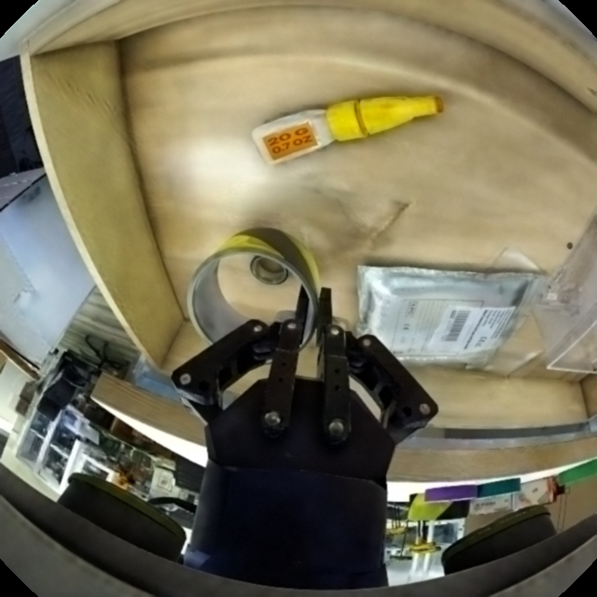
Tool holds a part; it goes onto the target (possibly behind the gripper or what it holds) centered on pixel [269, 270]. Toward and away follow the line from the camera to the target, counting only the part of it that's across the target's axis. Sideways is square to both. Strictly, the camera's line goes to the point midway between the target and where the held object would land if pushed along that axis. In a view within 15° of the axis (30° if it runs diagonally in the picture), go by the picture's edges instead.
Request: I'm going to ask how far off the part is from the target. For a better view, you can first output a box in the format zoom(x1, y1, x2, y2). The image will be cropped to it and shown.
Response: zoom(180, 170, 380, 370)
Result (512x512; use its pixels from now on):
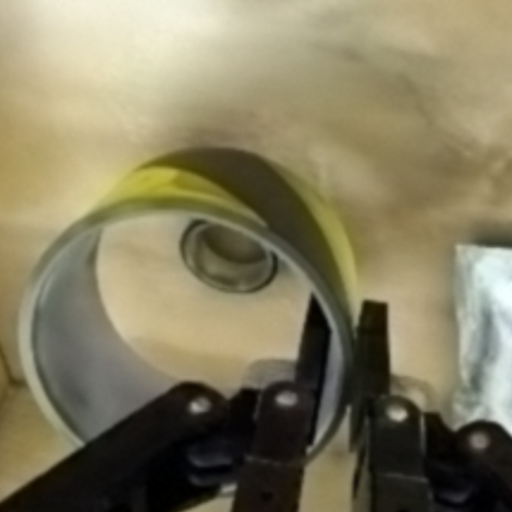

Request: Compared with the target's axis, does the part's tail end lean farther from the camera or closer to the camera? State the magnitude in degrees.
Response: 21° closer

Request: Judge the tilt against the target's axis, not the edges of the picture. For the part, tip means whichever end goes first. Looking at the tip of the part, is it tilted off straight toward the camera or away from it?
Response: Away

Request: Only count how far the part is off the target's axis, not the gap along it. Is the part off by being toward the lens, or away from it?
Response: Toward the lens, 7.4 mm.

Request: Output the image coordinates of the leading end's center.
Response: (215, 282)

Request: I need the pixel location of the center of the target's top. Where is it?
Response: (228, 257)

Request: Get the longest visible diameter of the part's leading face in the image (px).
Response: 275

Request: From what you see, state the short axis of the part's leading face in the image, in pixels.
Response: 247

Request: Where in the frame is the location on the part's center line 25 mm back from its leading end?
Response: (199, 317)

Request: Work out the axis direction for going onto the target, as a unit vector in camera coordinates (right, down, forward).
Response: [0.19, -0.72, 0.66]

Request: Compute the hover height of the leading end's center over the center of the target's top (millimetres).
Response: 19.6

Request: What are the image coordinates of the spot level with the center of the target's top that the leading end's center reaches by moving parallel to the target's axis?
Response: (232, 242)

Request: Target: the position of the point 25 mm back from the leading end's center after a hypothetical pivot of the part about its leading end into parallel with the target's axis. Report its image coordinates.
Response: (192, 341)

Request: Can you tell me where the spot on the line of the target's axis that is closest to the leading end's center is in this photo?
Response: (212, 297)

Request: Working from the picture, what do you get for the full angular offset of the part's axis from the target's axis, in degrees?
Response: 21
